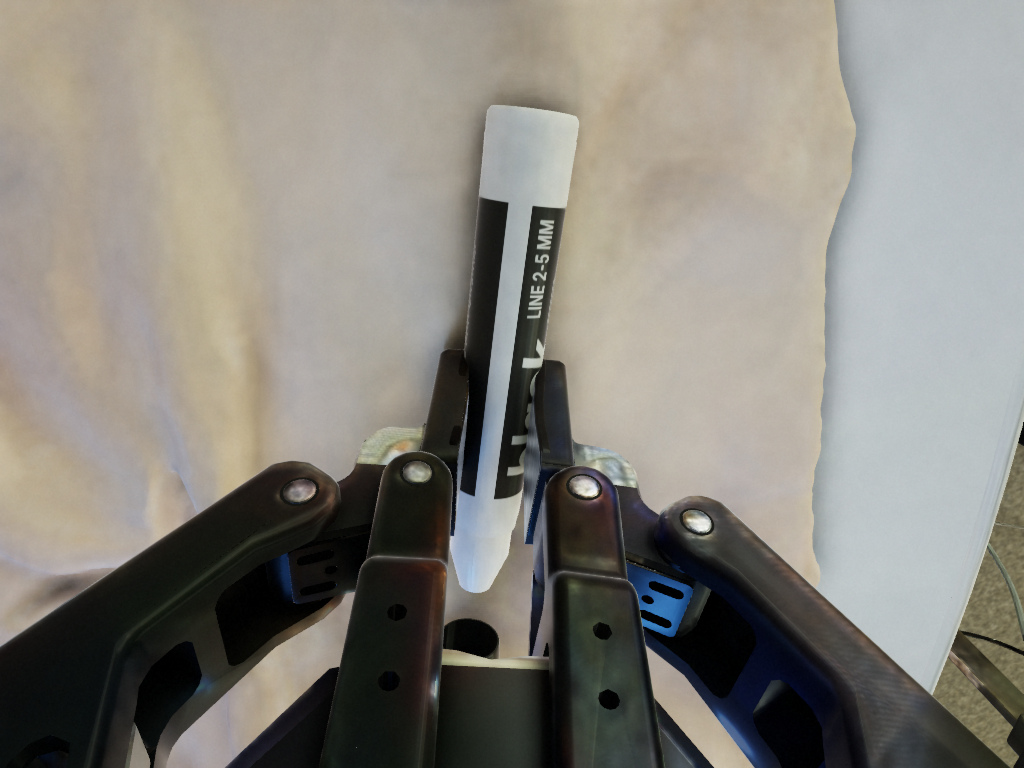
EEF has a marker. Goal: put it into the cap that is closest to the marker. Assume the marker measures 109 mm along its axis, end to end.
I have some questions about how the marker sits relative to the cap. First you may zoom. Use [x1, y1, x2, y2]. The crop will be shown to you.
[310, 410, 630, 730]
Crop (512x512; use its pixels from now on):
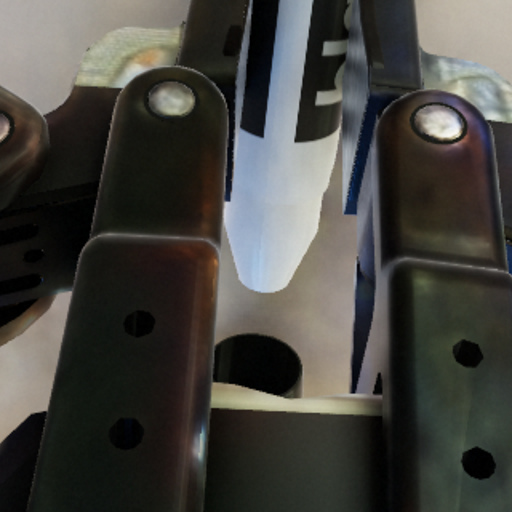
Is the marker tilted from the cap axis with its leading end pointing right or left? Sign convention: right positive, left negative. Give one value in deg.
-0.5
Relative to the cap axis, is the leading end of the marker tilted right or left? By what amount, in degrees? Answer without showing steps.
0.5° left
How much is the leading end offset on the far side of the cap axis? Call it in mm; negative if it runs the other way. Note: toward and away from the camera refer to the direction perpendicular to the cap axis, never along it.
+1.5
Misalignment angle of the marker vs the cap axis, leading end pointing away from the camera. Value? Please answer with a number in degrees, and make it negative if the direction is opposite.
+0.6
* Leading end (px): [264, 275]
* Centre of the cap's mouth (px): [254, 365]
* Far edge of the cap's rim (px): [258, 334]
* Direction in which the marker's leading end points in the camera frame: [-0.12, 0.94, 0.33]
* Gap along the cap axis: 15.9 mm
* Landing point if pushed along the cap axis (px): [254, 359]
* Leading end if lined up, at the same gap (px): [264, 282]
